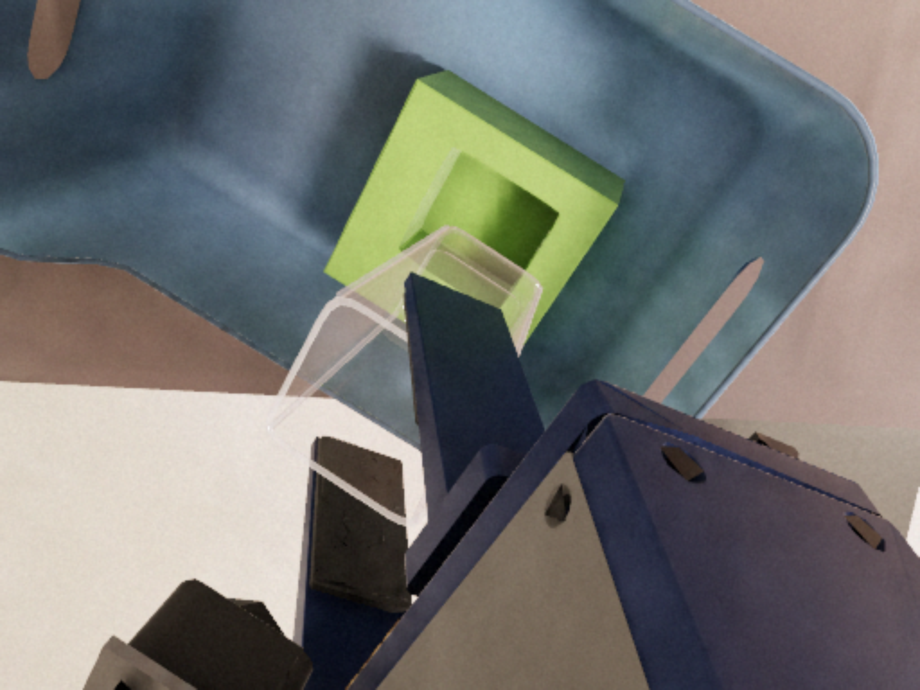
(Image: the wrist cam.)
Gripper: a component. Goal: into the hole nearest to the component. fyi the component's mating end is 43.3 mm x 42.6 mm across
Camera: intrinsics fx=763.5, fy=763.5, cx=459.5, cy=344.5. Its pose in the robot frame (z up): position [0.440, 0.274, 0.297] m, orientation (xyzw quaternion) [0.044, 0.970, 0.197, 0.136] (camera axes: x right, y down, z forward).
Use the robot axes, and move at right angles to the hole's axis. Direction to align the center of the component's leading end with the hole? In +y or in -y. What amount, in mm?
-y, 21.4 mm
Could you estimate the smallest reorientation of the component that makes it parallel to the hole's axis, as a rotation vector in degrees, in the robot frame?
[-1, -1, 0]
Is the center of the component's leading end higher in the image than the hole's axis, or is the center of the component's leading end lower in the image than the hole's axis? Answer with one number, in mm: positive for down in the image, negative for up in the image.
21.7
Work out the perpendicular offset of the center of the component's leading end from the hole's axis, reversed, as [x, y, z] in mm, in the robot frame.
[-3.7, -21.4, 0.0]
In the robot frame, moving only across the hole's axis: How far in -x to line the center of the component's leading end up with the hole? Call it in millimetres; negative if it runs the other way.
3.7
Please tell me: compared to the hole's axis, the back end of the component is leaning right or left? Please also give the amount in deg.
Left, 1°
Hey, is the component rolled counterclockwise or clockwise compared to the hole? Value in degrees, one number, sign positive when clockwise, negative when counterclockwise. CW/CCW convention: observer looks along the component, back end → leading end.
1
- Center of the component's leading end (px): (468, 298)
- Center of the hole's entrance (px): (475, 232)
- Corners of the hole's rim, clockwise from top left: (452, 144), (562, 213), (497, 314), (395, 250)
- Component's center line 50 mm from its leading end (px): (426, 352)
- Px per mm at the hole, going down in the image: 2.8
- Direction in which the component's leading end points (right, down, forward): [0.26, -0.38, 0.89]
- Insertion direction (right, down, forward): [0.25, -0.39, 0.89]
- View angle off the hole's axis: 20°
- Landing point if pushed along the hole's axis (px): (473, 291)
